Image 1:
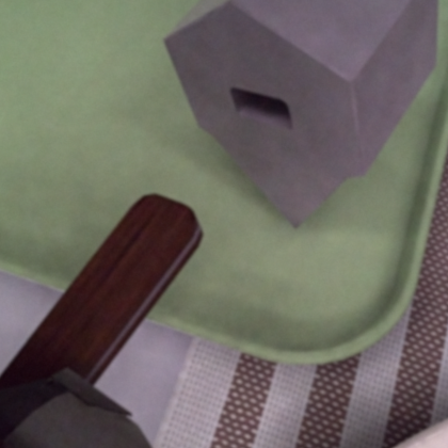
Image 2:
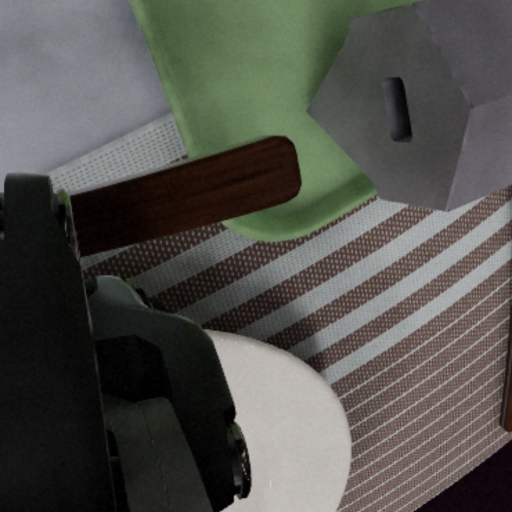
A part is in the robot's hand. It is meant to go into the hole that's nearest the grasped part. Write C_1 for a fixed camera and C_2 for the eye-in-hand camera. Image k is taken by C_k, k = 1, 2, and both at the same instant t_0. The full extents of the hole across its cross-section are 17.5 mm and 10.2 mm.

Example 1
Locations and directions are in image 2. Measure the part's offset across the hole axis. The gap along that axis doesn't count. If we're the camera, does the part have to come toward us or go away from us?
away from us
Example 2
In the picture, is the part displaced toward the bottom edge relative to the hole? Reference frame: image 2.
Yes
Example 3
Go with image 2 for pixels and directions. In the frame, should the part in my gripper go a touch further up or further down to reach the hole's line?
up
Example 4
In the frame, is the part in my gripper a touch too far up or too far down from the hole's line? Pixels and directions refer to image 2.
down
